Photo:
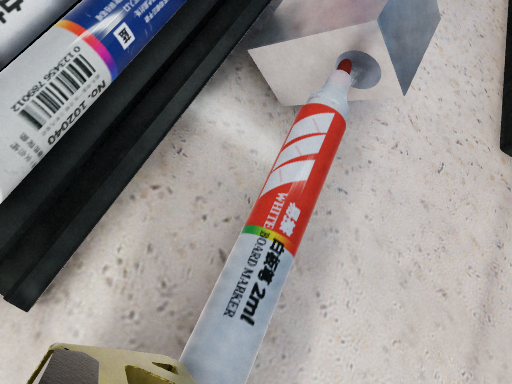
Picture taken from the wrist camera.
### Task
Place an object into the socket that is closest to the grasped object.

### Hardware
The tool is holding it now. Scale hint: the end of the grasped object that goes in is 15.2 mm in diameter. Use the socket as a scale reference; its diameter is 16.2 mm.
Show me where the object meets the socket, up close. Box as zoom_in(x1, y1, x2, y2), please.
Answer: zoom_in(240, 0, 490, 250)
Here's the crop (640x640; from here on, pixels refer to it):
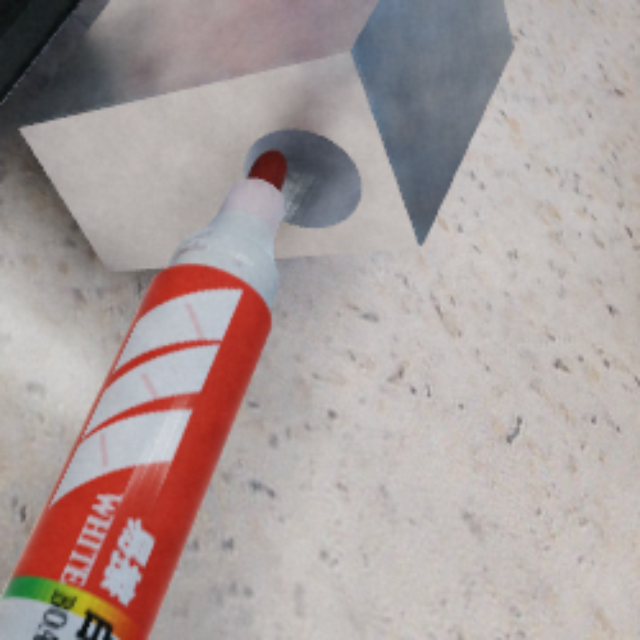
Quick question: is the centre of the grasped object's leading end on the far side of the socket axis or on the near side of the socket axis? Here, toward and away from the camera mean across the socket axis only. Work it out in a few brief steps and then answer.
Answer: Leading end at [276, 154], socket at [301, 180]
Gap along the axis ≈ 1.5 mm
Pushed straight in, it lands at [281, 146]
Its miss has a component of 20.9 px to the near side
Scale that way ≈ 5.94 px/mm
Offset = 20.9 / 5.94 = 3.5 mm
Answer: near side
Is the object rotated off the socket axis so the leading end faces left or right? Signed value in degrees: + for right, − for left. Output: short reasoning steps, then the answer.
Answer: Leading end at [276, 154]
50 mm back along its center line: [137, 473]
If it were straight, that would be at [102, 455]
The difference has a component of 39.3 px right
At about 9.24 px/mm, that's 39.3 / 9.24 = 4.3 mm
Its rear end leans asin(4.3 / 50) = 5° that way, so its leading end points left
Answer: -5
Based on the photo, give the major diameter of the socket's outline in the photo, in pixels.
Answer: 123 px
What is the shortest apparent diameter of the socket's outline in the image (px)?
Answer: 93 px
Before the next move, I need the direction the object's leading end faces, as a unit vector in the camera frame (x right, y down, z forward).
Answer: [0.40, -0.83, 0.39]
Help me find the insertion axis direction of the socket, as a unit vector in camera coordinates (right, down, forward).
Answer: [0.47, -0.79, 0.39]
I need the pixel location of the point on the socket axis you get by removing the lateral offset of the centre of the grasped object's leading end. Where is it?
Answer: [297, 188]
